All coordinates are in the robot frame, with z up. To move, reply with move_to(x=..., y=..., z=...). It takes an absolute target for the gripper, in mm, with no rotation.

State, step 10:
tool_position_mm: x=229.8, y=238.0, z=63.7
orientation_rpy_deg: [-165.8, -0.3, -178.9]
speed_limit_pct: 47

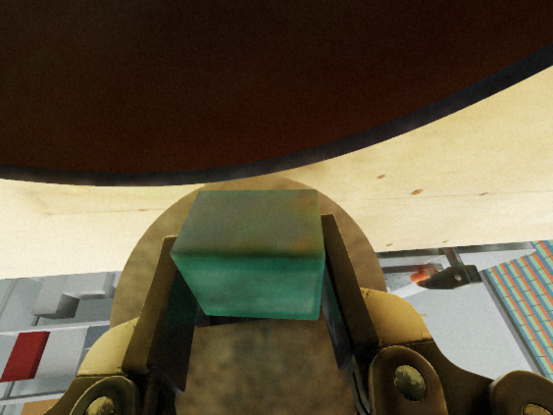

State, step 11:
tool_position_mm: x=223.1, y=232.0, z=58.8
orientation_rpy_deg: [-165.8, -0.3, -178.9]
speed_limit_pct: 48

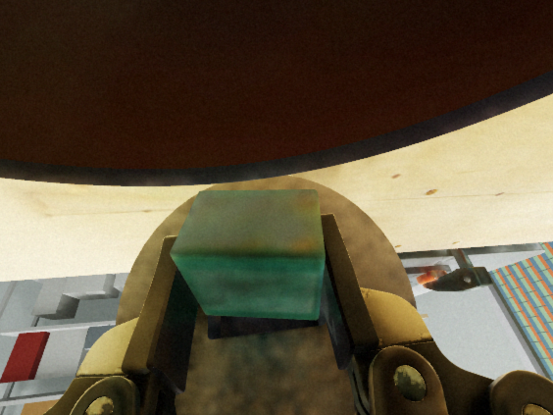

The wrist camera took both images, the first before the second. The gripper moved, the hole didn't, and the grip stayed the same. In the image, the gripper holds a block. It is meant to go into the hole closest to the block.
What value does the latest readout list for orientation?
[-165.8, -0.3, -178.9]
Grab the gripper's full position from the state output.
x=223.1, y=232.0, z=58.8
